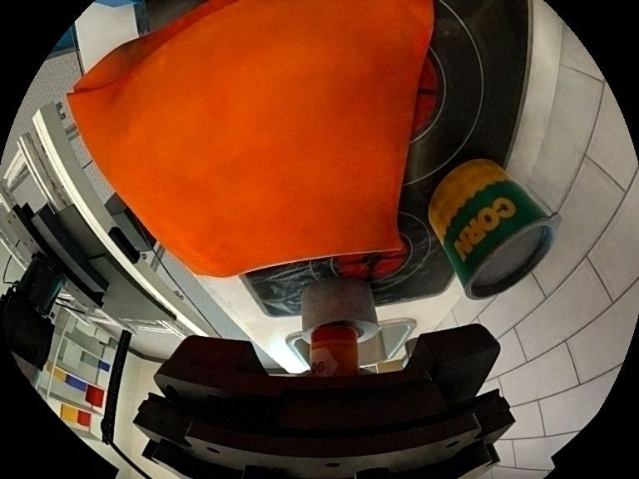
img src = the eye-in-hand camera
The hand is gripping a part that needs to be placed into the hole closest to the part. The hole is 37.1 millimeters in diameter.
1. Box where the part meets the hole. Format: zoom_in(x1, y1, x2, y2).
zoom_in(280, 300, 380, 400)
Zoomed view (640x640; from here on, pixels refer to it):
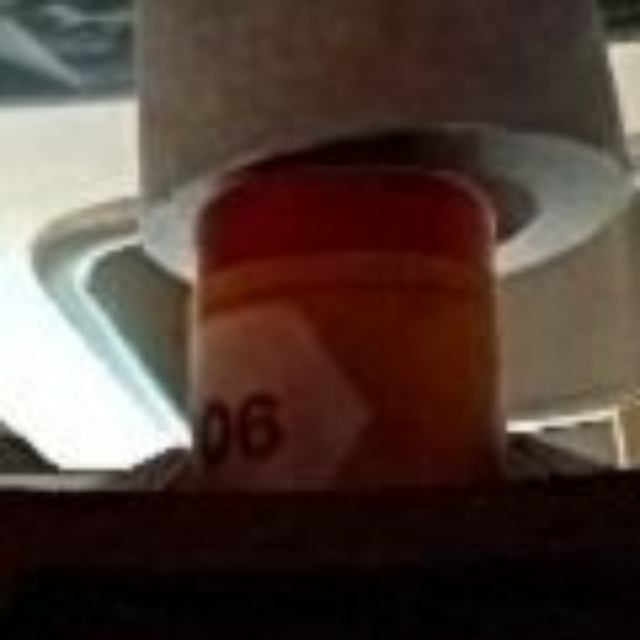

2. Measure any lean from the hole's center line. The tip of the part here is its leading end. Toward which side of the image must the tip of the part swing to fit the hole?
Left

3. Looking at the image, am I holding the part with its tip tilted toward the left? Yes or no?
No

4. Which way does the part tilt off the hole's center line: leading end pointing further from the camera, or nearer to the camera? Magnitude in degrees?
nearer, 1 deg

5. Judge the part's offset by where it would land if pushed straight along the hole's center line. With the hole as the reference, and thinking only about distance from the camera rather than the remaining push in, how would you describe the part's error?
Closer to the camera than the target

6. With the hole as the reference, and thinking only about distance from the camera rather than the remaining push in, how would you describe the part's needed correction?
Further from the camera
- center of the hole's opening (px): (389,228)
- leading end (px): (343,209)
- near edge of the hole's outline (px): (386,173)
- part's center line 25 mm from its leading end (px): (348,419)
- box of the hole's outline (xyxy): [238, 170, 539, 275]
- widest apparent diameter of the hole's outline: 303 px
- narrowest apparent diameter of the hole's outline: 99 px
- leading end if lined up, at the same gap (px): (391,239)
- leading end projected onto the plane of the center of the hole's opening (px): (341,197)
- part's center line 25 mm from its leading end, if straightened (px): (363,418)
